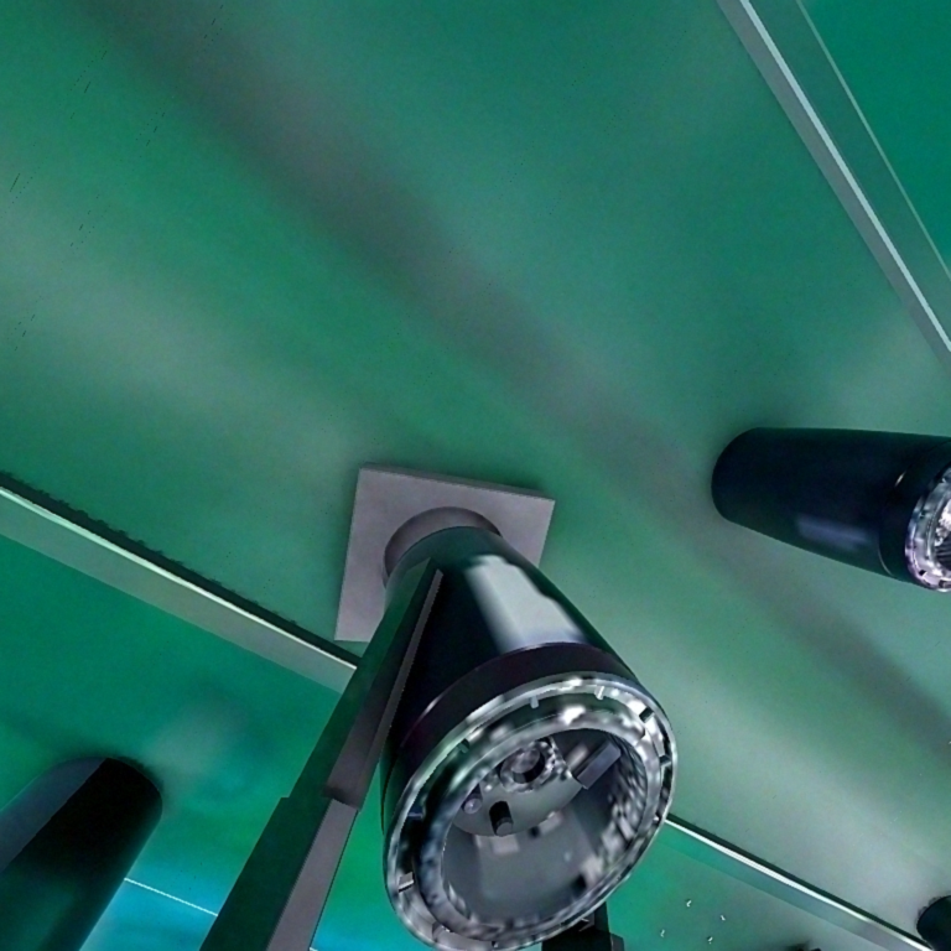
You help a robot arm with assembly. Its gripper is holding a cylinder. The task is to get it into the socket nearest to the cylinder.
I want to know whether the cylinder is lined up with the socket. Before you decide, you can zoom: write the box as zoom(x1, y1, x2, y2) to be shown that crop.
zoom(280, 420, 810, 950)
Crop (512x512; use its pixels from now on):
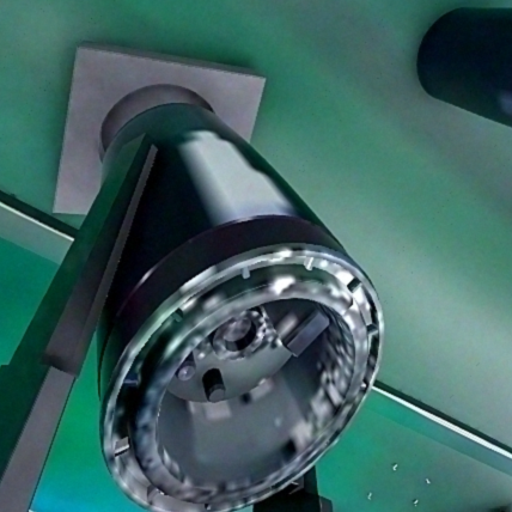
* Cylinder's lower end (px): x=173, y=169
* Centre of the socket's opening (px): x=161, y=143
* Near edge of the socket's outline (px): x=151, y=85
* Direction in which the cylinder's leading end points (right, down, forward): [-0.25, -0.15, 0.95]
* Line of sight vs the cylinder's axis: 32 degrees
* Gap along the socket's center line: 24.3 mm
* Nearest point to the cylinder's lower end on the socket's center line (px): x=165, y=166
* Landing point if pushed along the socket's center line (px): x=168, y=145
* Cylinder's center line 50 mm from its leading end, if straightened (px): x=189, y=251
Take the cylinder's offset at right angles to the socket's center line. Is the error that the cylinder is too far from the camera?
Yes
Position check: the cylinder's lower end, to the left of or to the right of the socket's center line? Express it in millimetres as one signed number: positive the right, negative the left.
3.6
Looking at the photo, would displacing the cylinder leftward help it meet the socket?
Yes
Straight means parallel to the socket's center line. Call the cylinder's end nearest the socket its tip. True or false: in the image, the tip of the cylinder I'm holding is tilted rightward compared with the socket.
False
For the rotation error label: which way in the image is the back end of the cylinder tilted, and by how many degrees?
Right, 6°
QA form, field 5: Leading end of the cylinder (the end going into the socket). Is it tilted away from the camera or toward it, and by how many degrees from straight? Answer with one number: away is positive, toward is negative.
2°
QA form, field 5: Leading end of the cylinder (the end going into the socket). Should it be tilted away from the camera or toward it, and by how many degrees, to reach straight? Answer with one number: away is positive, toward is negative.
-2°
